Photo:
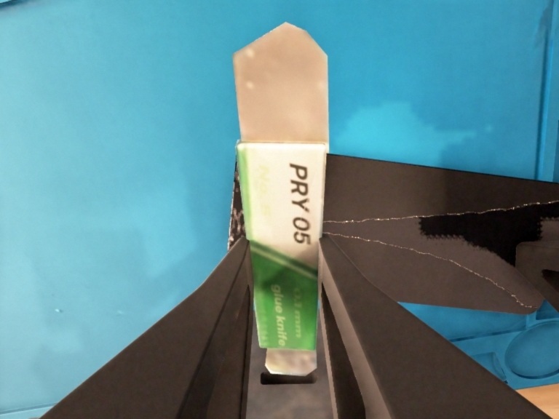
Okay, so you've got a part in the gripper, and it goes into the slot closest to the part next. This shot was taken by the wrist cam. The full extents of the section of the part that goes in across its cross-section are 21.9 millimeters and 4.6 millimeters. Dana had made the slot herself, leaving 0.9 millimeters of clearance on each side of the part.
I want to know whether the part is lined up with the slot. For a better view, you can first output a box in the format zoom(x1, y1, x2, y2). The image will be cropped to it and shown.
zoom(150, 159, 410, 419)
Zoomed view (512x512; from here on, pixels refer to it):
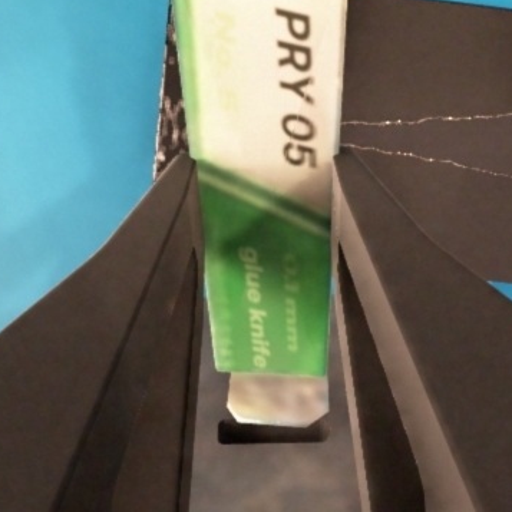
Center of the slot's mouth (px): [274, 430]
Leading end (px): [275, 425]
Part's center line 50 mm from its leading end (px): [272, 246]
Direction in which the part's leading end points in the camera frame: [0.02, 0.84, 0.55]
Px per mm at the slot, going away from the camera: 3.9
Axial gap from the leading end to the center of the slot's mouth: 4.2 mm
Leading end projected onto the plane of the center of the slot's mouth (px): [275, 440]
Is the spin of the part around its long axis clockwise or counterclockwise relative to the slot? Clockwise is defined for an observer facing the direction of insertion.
Clockwise
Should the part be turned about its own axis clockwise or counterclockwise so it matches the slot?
Counterclockwise
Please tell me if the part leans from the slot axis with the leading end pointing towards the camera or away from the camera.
Away
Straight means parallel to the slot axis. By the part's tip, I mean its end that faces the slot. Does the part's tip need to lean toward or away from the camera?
It needs to lean toward the camera.
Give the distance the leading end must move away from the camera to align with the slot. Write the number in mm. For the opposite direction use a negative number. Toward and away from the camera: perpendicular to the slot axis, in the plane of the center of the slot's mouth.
2.6
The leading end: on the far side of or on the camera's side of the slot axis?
Camera's side
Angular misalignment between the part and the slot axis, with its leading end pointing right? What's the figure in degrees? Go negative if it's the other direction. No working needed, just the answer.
0
